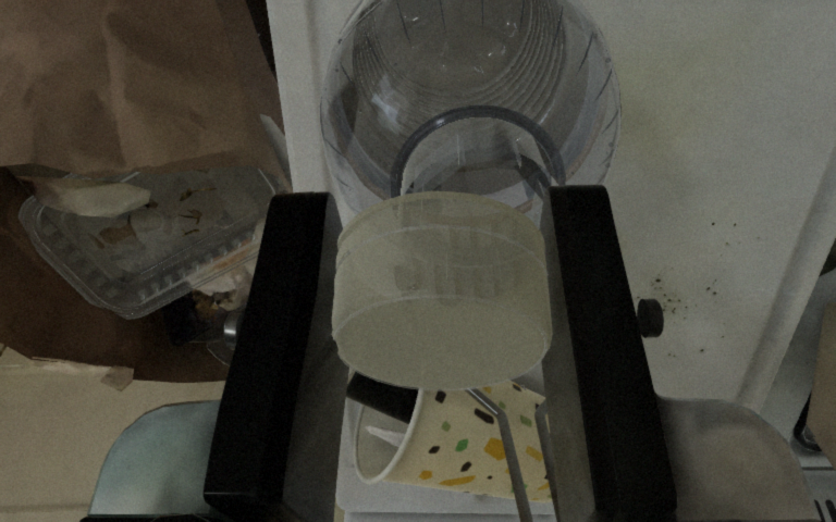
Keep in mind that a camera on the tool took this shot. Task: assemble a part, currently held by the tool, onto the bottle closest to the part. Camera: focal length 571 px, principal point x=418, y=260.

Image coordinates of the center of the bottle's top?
x=481, y=224
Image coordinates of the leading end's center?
x=440, y=259
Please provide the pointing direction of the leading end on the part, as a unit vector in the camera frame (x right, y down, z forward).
[0.03, -0.82, 0.57]
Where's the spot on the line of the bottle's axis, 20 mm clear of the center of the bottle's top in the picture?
x=492, y=307
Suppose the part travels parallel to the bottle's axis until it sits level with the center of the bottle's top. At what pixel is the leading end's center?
x=440, y=225
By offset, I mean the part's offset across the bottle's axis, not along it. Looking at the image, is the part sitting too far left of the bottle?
Yes
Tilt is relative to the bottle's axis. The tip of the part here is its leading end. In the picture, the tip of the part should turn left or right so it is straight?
left
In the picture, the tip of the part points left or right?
right
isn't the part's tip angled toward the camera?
yes
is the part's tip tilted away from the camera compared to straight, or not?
no
